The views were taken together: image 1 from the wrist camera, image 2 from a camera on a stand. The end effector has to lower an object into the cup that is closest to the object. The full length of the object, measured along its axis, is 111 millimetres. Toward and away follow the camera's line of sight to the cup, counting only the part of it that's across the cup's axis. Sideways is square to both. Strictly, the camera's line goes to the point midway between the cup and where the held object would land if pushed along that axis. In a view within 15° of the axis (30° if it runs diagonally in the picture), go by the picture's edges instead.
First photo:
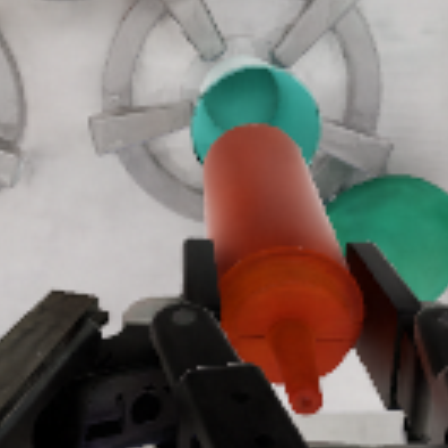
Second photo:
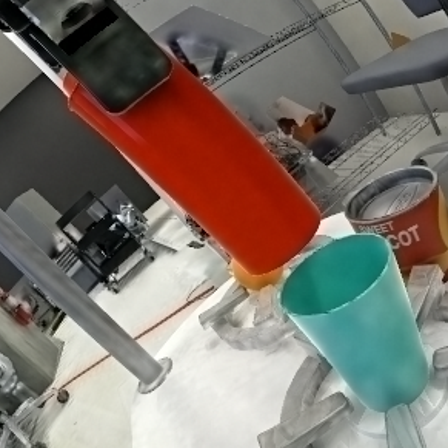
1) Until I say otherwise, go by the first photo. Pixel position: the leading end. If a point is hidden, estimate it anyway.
[253, 170]
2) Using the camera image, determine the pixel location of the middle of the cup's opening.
[255, 130]
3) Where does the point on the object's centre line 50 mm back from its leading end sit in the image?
[269, 242]
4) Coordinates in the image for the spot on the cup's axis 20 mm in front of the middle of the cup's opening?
[261, 144]
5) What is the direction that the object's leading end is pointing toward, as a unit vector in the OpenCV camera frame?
[0.03, -0.34, 0.94]
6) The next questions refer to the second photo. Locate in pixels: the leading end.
[283, 241]
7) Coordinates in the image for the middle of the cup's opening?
[333, 271]
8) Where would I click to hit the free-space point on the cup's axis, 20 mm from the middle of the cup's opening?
[306, 229]
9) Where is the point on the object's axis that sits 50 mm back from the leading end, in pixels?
[184, 138]
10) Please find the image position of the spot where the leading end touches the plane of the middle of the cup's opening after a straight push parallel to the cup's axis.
[311, 283]
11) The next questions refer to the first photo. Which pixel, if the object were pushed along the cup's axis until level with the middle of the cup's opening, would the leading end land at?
[247, 154]
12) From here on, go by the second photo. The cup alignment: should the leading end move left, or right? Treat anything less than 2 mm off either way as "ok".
Right
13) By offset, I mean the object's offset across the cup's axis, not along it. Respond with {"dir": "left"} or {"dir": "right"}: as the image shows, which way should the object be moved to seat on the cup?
{"dir": "right"}
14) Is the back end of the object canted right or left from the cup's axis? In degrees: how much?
Left, 5.9°
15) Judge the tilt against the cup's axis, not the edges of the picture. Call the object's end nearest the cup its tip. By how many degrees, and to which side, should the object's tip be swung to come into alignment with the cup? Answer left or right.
5.9 degrees, left
